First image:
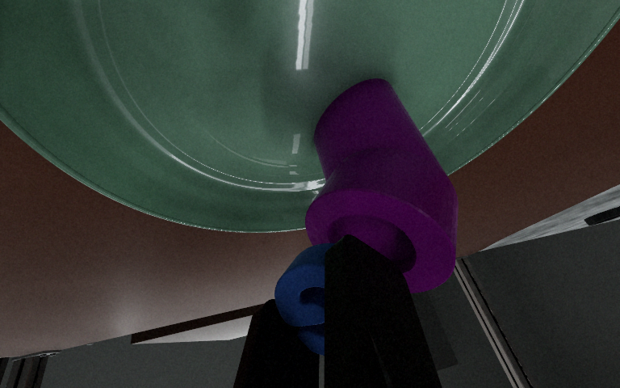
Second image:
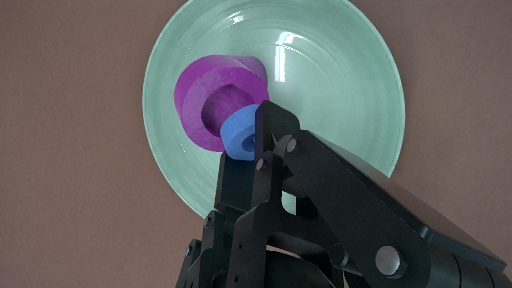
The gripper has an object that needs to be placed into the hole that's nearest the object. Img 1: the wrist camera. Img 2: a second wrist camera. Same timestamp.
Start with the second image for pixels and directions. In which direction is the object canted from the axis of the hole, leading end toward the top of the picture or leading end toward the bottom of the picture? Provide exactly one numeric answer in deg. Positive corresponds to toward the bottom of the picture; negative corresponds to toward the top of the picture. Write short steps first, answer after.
Leading end at (247, 125)
10 mm back along its center line: (253, 140)
If it were straight, that would be at (254, 134)
The difference has a component of 6.6 px toward the bottom of the picture
At about 1.69 px/mm, that's 6.6 / 1.69 = 3.9 mm
Its tail end leans asin(3.9 / 10) = 23° that way, so its leading end points toward the top of the picture
Answer: -23
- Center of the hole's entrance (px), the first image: (369, 248)
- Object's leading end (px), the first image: (337, 287)
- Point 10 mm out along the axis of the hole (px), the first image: (361, 270)
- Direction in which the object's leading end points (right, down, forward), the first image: [0.36, -0.29, 0.89]
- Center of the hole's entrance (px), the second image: (228, 112)
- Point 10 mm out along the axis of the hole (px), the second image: (233, 119)
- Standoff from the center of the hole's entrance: 19.5 mm
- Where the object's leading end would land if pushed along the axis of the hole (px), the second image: (236, 111)
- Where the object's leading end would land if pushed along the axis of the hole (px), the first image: (356, 242)
